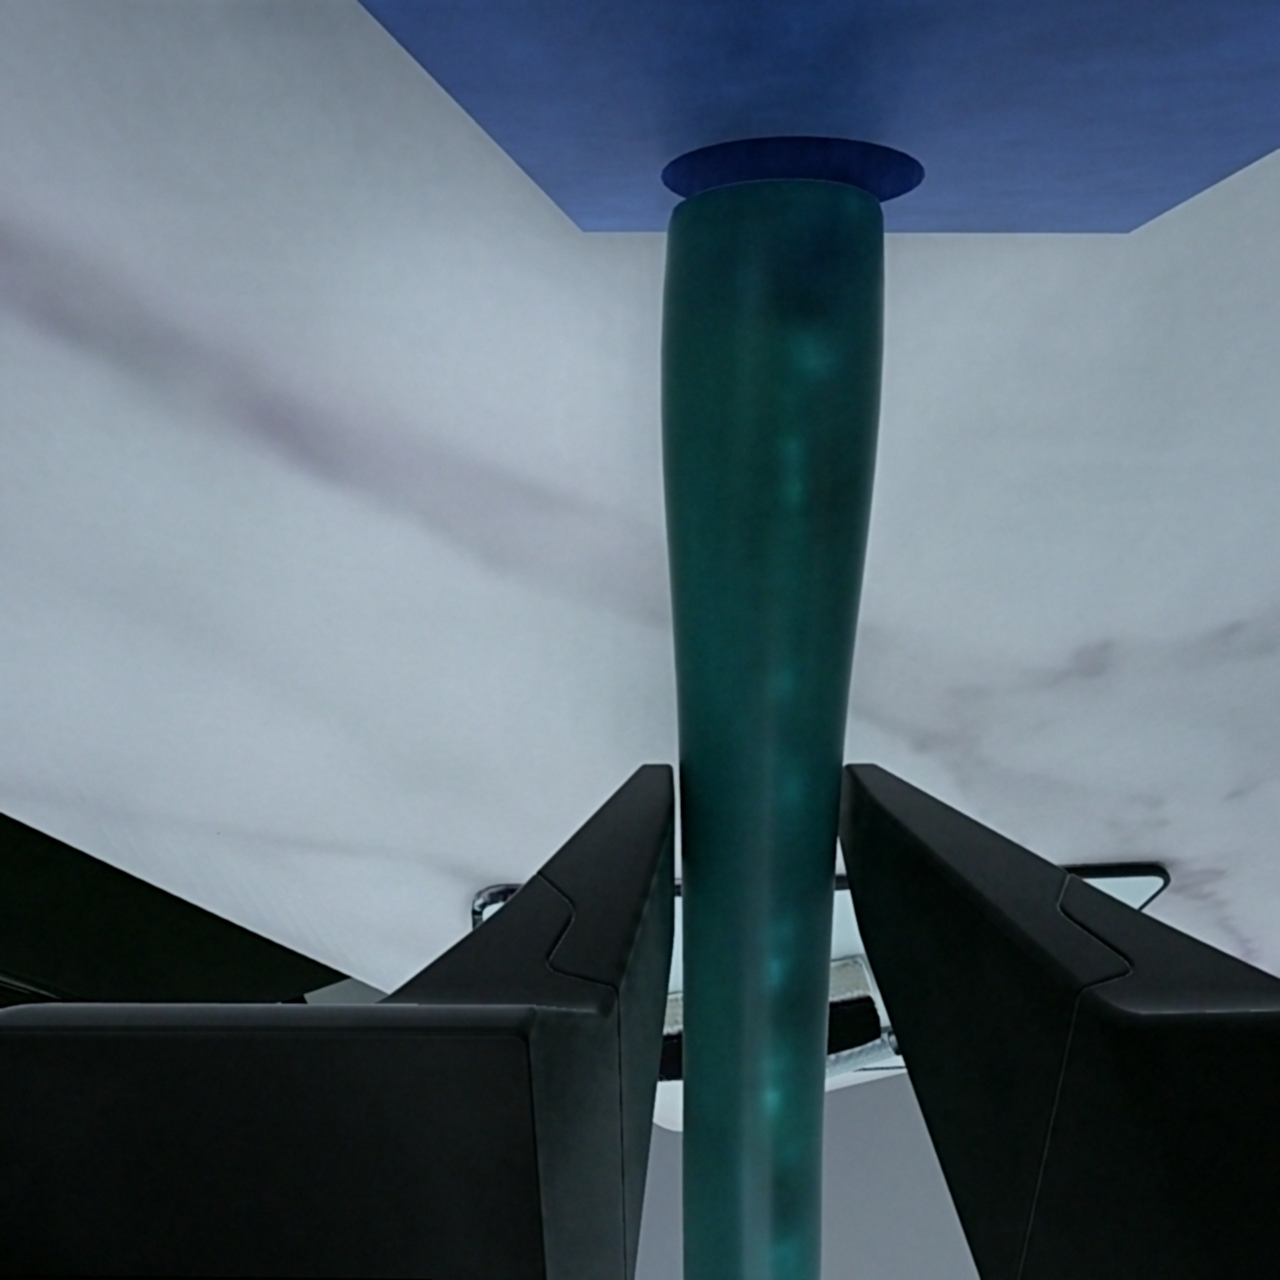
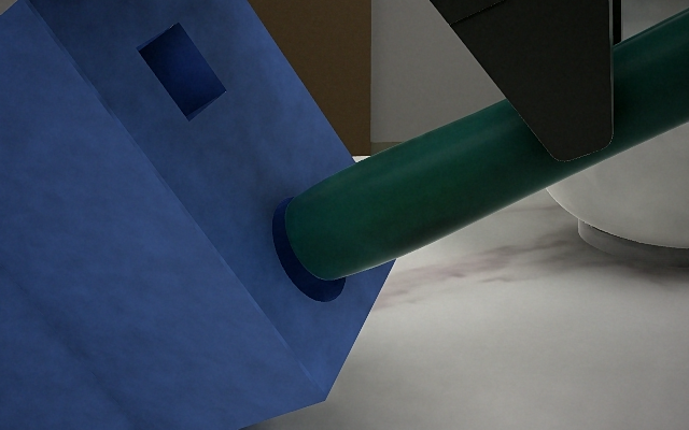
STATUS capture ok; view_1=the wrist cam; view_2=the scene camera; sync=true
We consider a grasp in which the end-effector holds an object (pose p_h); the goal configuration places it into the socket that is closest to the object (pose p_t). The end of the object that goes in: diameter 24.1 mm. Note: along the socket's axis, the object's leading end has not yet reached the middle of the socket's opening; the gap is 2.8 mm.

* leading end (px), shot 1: [773, 203]
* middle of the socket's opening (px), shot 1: [790, 180]
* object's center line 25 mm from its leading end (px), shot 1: [768, 448]
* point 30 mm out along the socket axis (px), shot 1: [768, 468]
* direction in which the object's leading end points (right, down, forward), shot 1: [-0.02, -0.97, -0.25]
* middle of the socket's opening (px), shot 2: [310, 248]
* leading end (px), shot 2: [311, 239]
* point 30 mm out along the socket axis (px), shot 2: [410, 202]
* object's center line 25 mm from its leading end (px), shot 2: [397, 198]
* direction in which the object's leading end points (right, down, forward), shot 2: [-0.79, 0.39, 0.47]
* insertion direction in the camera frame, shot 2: [-0.77, 0.37, 0.52]
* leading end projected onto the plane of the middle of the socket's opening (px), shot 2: [302, 243]
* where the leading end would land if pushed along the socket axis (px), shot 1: [775, 173]
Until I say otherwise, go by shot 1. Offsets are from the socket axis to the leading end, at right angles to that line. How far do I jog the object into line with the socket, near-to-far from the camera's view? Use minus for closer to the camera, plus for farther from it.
+2.5 mm
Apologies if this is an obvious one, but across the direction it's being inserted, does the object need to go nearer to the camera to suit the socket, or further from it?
further
